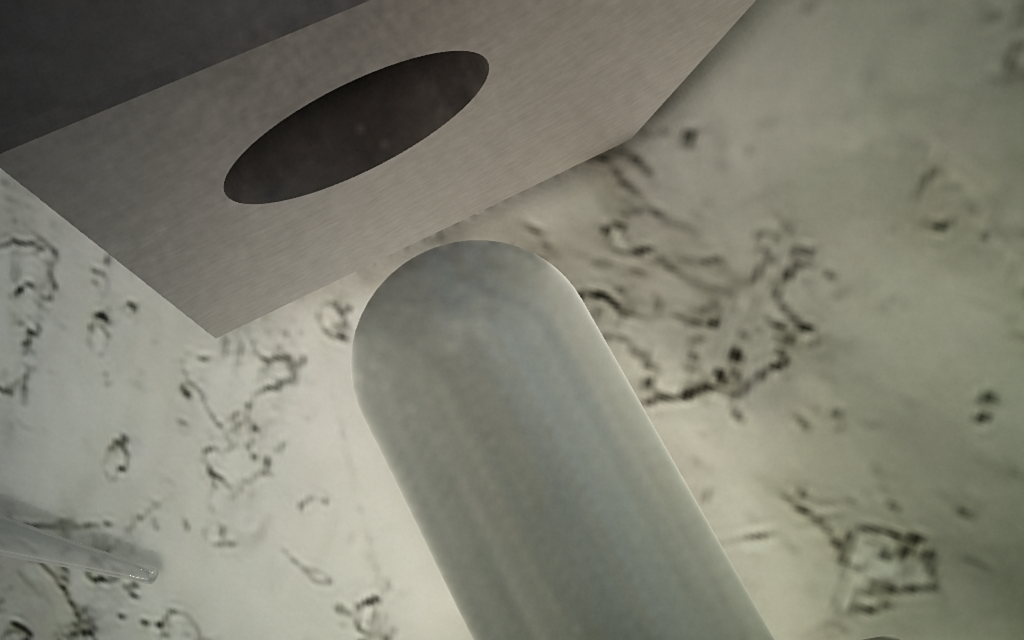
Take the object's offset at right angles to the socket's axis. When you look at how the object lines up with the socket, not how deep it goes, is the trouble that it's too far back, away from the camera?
Yes
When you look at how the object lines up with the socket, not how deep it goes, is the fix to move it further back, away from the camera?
No
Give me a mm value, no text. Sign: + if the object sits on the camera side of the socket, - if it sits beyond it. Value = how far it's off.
-4
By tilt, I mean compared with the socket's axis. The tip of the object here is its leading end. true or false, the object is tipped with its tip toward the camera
false
